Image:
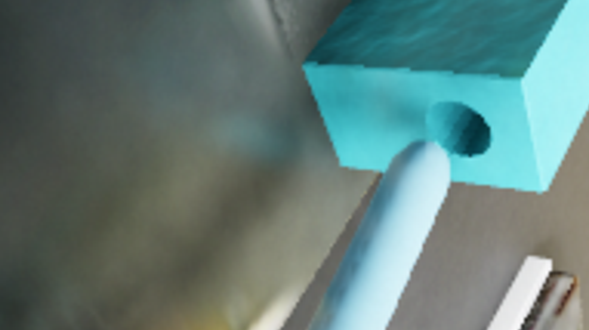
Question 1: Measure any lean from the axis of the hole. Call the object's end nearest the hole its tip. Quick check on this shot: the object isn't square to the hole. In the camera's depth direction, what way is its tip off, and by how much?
Away from the camera, 6°

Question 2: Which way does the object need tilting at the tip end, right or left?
Right

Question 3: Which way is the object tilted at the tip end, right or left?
Left

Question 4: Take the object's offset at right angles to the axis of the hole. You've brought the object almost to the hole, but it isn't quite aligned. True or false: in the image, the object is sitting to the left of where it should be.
True

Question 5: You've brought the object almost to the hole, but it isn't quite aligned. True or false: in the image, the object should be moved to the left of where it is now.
False

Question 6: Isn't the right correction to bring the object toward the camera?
Yes

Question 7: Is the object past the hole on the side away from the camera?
Yes

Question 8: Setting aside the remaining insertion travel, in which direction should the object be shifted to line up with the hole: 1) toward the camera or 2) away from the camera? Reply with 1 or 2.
1
